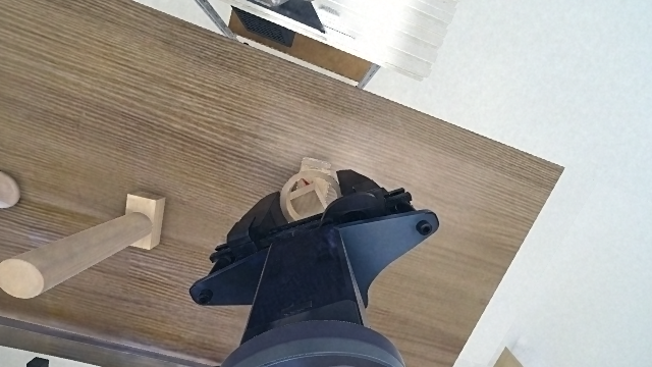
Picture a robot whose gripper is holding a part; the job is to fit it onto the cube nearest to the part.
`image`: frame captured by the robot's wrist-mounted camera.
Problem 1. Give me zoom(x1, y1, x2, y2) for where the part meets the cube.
zoom(230, 130, 360, 260)
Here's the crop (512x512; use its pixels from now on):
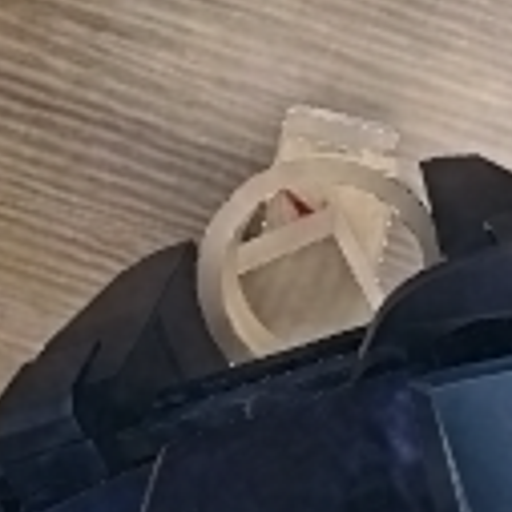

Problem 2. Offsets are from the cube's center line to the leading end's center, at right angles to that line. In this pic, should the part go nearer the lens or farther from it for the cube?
Farther

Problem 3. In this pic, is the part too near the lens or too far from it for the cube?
Too near

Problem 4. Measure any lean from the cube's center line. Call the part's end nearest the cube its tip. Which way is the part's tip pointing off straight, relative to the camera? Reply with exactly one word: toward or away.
away
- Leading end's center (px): (328,266)
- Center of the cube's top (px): (300,322)
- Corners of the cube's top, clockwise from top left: (200,290), (336,228), (397,353), (265,412)
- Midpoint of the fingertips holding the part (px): (322,257)
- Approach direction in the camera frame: [-0.03, -0.20, 0.98]
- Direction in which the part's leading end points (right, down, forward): [-0.01, -0.10, 0.99]
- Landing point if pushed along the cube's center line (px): (330,249)
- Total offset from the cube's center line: 16.2 mm
